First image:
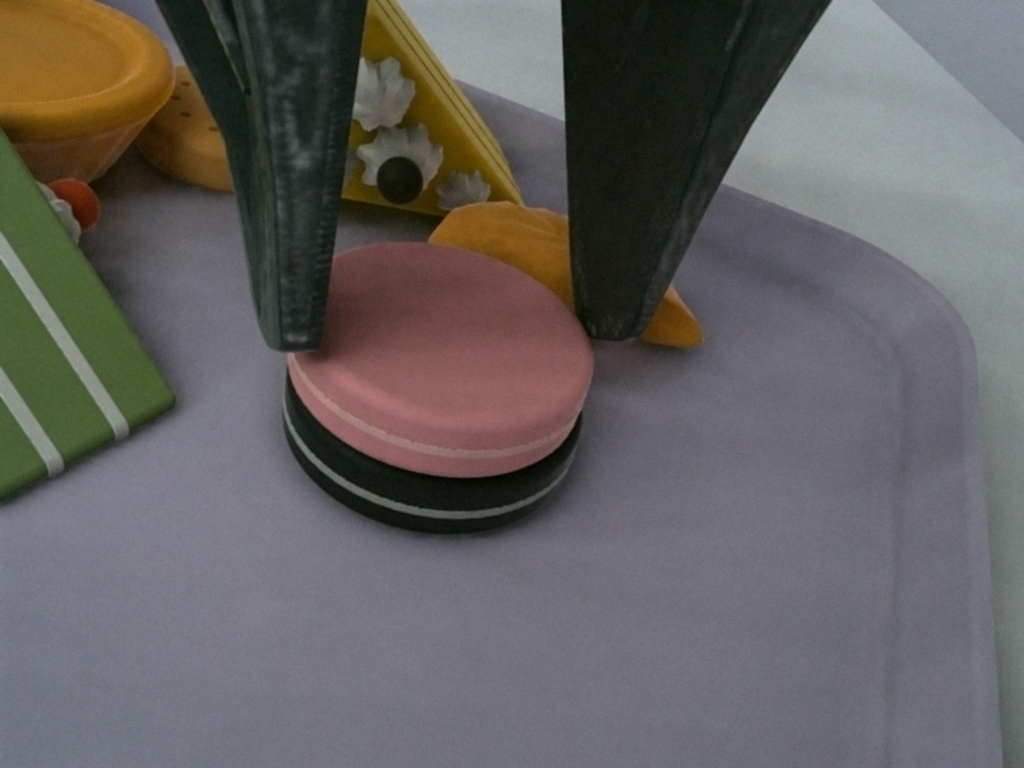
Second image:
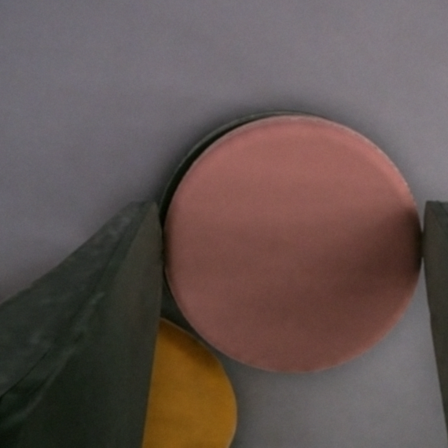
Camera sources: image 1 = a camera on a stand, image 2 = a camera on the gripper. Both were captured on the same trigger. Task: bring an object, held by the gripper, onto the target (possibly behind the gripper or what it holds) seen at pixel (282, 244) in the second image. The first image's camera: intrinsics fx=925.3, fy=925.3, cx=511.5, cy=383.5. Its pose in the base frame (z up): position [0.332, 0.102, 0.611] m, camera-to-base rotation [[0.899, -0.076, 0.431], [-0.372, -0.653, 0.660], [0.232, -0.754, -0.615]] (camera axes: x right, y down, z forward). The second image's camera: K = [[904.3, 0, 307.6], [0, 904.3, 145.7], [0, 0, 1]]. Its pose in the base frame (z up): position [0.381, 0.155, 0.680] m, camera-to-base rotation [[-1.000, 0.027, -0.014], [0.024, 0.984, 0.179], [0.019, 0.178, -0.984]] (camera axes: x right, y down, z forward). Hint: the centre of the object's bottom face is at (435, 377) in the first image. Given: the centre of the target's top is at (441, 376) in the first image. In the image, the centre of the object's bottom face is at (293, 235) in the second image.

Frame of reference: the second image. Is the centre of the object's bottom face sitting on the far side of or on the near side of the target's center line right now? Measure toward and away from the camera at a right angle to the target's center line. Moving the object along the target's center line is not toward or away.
near side
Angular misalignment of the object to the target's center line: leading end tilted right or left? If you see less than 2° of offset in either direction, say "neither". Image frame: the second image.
neither
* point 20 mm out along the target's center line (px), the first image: (467, 269)
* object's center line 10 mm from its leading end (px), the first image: (449, 325)
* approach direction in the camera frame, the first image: [-0.23, 0.75, 0.61]
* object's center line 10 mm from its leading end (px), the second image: (292, 251)
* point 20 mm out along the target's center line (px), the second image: (281, 280)
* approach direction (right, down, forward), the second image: [-0.02, -0.18, 0.98]
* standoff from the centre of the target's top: 1.9 mm
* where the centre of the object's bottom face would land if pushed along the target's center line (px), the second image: (293, 232)
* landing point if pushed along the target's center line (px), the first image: (433, 386)
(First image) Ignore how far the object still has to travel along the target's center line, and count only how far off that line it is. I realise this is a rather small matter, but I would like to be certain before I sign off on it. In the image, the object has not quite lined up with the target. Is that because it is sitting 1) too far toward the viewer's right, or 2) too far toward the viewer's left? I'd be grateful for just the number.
2
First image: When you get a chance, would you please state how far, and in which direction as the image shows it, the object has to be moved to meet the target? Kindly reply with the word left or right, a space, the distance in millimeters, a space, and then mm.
right 0.8 mm
